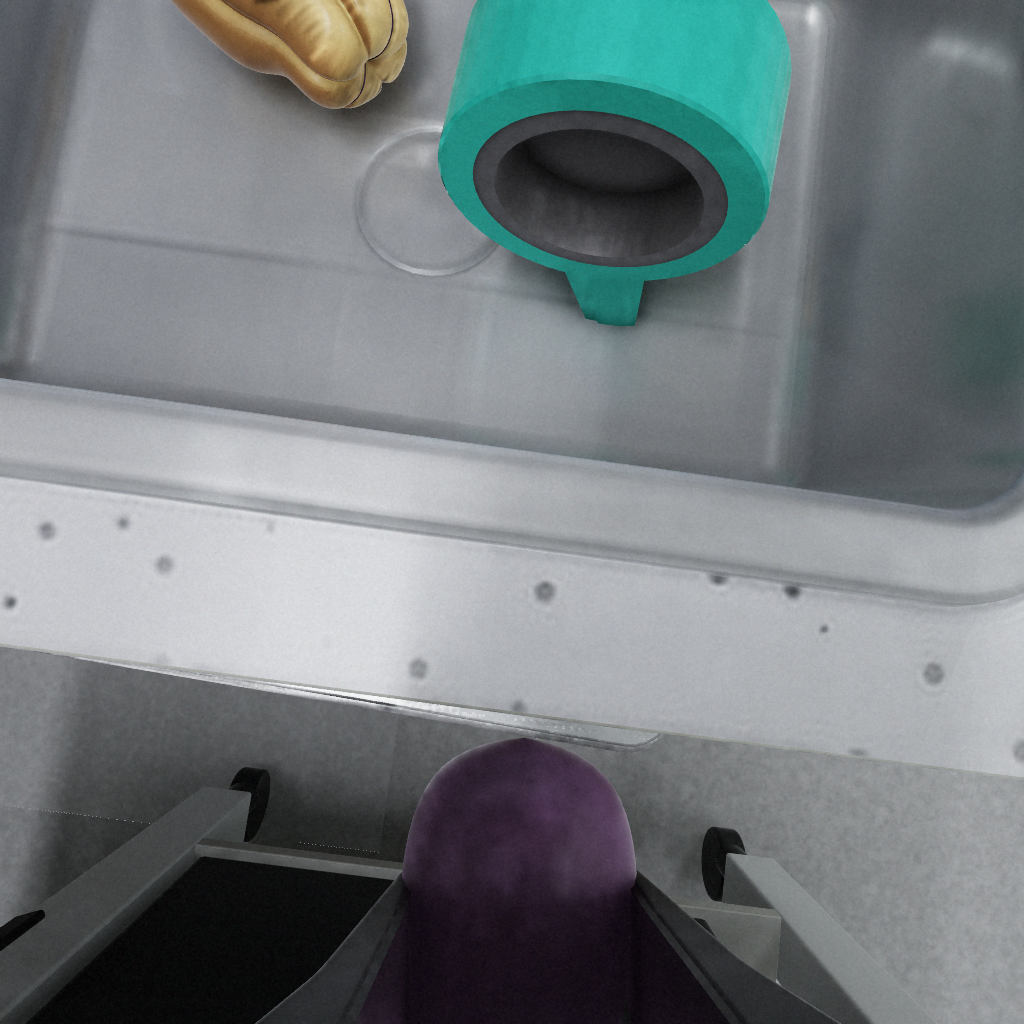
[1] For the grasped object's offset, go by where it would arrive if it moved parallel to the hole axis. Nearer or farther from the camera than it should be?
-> nearer

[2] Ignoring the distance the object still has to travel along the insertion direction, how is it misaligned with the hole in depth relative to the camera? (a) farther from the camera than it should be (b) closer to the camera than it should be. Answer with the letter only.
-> b

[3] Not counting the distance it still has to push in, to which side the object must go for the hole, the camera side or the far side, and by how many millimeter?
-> To the far side, 2.3 mm.

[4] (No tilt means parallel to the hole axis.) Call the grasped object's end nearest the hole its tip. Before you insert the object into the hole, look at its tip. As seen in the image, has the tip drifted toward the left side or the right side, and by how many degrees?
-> The left side, 9 degrees

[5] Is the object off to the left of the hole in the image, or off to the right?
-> It's off to the right.

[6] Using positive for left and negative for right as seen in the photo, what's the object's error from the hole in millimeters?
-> -6.4 mm

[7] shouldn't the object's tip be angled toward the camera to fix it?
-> yes

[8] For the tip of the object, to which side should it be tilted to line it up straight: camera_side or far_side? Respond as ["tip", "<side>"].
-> ["tip", "camera_side"]

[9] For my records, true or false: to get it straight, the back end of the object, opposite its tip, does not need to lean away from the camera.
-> False
